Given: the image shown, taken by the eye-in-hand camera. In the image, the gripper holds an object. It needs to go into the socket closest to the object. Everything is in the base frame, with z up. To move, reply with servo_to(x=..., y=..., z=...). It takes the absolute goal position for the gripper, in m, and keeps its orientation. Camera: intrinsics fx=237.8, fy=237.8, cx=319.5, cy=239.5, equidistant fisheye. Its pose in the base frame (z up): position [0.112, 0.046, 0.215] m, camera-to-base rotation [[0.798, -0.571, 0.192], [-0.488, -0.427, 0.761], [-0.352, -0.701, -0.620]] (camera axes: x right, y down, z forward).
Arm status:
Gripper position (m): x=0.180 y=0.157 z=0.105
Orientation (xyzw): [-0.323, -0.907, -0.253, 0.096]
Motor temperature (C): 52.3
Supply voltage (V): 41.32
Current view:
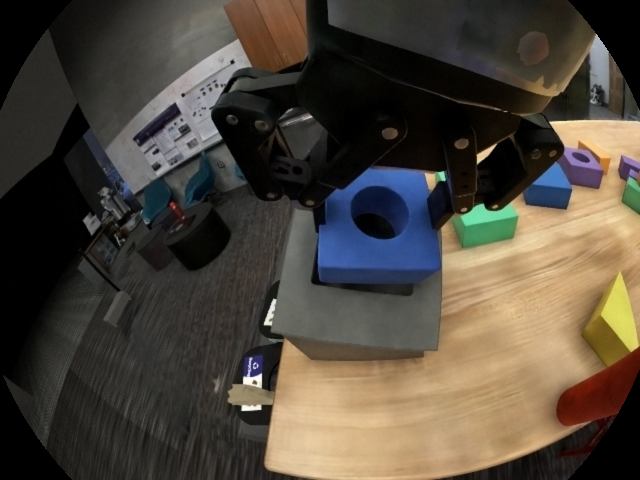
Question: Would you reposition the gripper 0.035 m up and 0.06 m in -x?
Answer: servo_to(x=0.120, y=0.157, z=0.140)

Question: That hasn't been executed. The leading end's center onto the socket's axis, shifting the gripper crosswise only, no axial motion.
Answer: servo_to(x=0.176, y=0.155, z=0.104)
